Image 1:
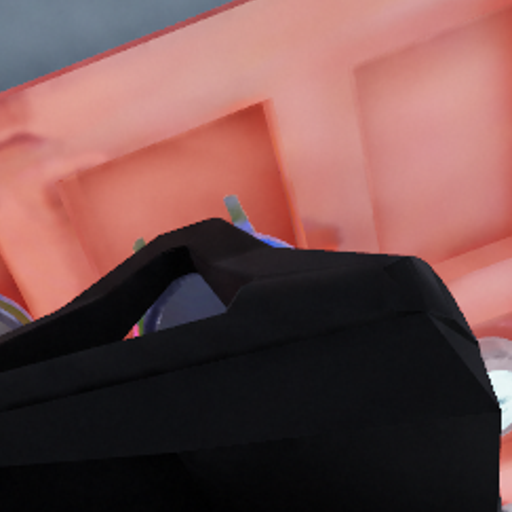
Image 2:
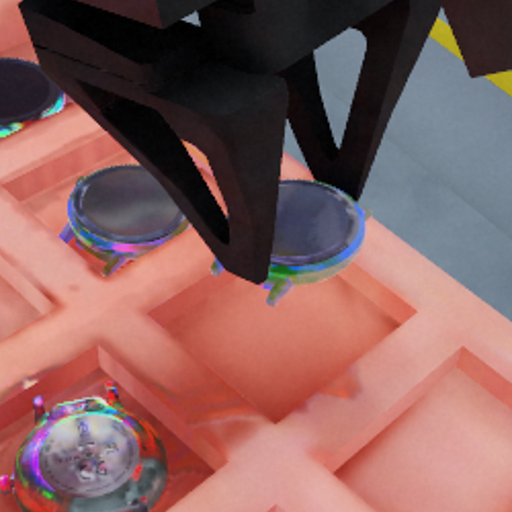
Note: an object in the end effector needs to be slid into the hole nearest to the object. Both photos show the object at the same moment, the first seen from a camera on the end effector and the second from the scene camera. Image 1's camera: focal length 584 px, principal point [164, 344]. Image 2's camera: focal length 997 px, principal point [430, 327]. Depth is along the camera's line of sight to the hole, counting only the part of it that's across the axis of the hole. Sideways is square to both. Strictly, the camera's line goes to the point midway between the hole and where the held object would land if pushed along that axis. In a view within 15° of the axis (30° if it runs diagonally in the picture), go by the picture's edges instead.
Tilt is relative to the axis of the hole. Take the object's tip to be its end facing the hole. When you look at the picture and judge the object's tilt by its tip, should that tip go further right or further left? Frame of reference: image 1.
The tip should go further left.
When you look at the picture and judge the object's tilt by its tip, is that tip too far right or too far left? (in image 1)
The tip is too far right.
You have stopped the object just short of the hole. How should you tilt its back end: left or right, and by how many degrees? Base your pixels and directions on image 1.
Right, 7°
